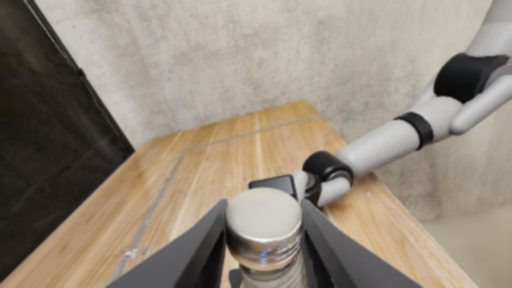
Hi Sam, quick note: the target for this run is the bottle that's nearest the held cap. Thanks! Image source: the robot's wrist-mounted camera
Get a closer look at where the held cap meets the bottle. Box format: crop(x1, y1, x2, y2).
crop(210, 158, 340, 288)
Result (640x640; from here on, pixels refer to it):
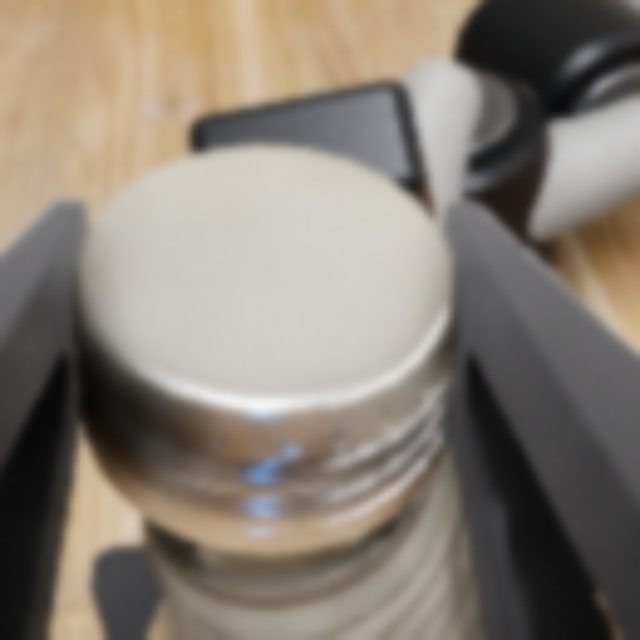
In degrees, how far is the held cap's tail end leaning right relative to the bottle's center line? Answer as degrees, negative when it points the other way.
14
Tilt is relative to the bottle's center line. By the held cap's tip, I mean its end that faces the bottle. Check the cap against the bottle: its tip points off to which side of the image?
Left
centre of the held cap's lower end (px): (264, 380)
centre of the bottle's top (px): (280, 442)
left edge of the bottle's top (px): (135, 500)
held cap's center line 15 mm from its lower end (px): (264, 270)
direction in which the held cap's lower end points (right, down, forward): [0.01, 0.90, 0.43]
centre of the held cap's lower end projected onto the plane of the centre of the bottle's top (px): (286, 446)
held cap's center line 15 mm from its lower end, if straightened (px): (228, 274)
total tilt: 14 deg
